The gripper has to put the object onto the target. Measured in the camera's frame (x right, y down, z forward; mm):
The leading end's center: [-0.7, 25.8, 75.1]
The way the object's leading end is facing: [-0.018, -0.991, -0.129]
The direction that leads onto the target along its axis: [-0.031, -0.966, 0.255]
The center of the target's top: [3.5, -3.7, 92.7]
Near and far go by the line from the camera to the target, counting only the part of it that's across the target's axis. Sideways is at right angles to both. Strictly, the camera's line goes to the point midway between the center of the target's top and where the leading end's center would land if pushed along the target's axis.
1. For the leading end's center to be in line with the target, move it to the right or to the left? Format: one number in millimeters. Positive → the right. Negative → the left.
+5.0
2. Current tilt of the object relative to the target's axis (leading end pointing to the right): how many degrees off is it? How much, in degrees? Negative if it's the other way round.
+1
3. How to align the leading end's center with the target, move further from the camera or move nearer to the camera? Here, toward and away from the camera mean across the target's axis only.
Further
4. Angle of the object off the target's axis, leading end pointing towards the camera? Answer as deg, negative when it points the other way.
+22
